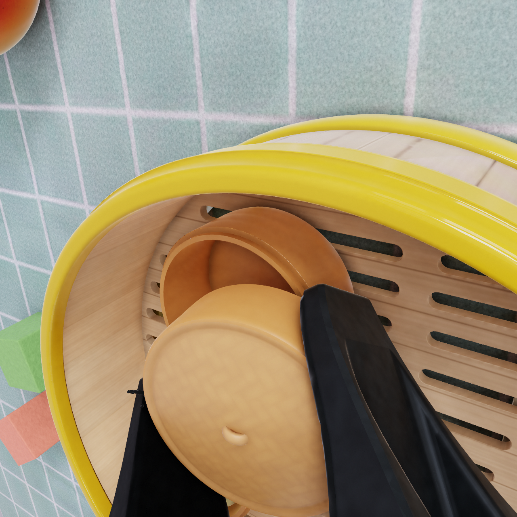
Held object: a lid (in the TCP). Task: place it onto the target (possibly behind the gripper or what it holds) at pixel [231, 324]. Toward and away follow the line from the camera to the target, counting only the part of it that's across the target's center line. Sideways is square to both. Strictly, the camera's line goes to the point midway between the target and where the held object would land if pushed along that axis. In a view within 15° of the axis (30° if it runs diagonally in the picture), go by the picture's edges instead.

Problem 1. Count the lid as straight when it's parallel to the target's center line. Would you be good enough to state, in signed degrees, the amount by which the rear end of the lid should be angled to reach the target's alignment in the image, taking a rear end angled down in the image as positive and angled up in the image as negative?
-6.0°

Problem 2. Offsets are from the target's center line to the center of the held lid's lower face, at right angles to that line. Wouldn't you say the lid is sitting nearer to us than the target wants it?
Yes

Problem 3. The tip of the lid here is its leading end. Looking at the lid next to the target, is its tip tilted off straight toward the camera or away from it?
Its tip is tilted off away from the camera.

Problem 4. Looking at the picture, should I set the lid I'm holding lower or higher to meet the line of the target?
higher

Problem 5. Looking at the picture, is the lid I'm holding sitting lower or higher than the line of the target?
lower

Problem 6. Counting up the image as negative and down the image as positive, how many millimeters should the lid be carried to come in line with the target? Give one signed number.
-20 mm
